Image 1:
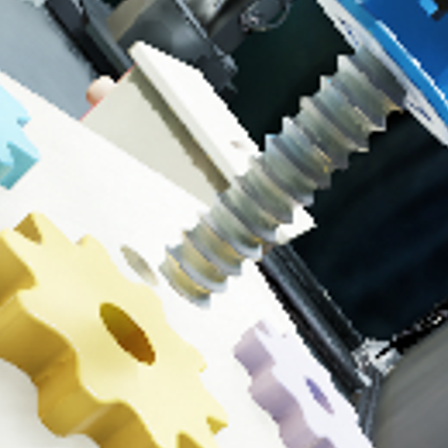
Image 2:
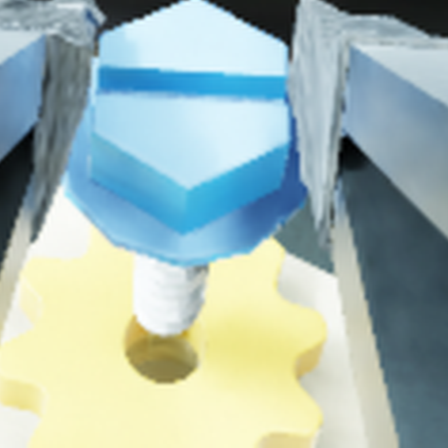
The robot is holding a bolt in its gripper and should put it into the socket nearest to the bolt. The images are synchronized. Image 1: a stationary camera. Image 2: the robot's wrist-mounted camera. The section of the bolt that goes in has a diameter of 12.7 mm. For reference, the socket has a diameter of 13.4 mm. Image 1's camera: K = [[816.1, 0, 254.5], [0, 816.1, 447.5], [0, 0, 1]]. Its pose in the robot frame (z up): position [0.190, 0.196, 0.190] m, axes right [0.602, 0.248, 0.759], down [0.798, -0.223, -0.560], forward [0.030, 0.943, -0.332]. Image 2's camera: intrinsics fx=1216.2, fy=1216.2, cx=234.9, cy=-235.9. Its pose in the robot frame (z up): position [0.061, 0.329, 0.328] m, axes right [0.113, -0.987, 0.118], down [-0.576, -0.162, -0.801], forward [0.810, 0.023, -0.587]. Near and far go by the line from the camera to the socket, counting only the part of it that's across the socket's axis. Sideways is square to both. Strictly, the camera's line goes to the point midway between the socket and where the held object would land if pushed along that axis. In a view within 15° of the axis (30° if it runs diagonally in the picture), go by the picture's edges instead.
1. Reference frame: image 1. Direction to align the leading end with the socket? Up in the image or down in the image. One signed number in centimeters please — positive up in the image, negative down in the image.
0.02
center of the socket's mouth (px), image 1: (128, 333)
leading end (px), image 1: (181, 288)
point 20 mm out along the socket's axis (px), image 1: (213, 260)
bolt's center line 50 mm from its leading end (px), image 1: (403, 55)
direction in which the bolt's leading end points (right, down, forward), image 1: [-0.70, 0.64, 0.32]
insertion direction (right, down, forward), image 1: [-0.76, 0.56, 0.33]
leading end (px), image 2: (169, 298)
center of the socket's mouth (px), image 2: (165, 341)
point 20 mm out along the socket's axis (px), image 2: (176, 272)
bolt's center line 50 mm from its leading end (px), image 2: (188, 123)
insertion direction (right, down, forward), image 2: [-0.12, 0.80, 0.59]
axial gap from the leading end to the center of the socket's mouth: 1.25 cm
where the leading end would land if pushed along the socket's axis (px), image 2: (162, 340)
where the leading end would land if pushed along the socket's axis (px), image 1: (129, 333)
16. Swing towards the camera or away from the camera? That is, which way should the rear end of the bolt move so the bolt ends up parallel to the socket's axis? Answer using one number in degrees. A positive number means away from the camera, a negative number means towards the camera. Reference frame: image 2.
6
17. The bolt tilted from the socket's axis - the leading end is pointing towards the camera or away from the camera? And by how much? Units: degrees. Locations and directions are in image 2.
away, 6°
